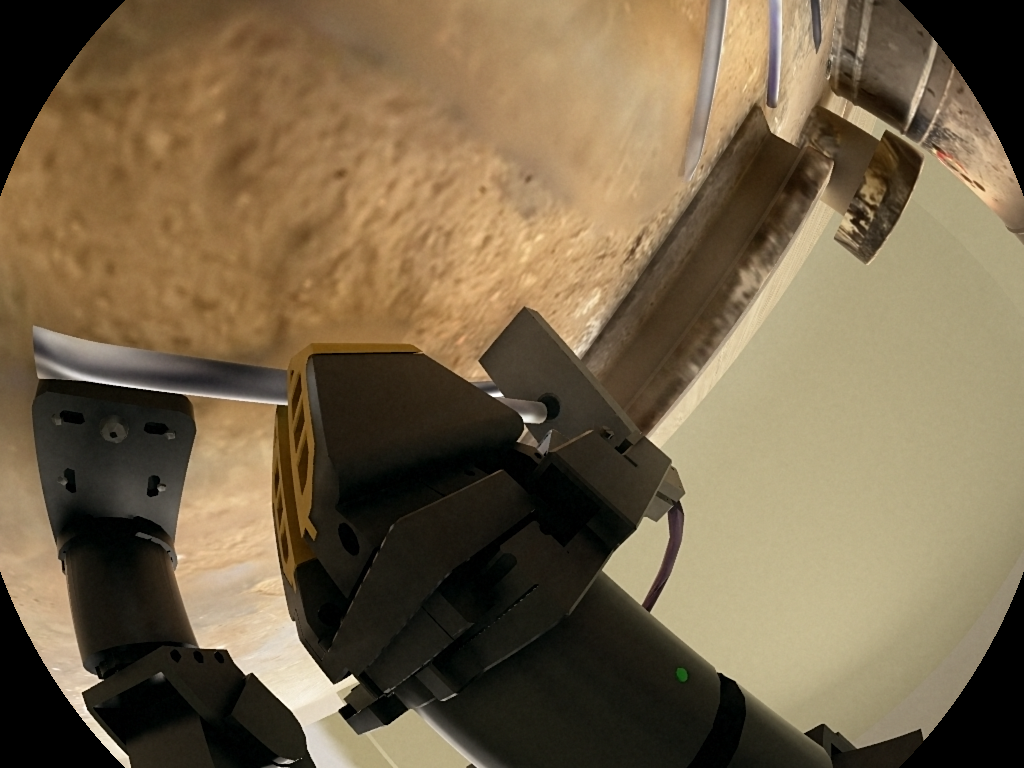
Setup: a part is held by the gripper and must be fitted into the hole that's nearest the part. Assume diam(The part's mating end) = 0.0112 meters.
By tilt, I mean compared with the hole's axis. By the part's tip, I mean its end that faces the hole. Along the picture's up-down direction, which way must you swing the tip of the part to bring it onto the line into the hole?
Upward

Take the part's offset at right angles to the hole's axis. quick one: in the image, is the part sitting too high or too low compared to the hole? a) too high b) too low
b

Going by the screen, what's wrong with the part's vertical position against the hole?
It's low

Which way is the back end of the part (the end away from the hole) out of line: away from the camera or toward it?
Away from the camera
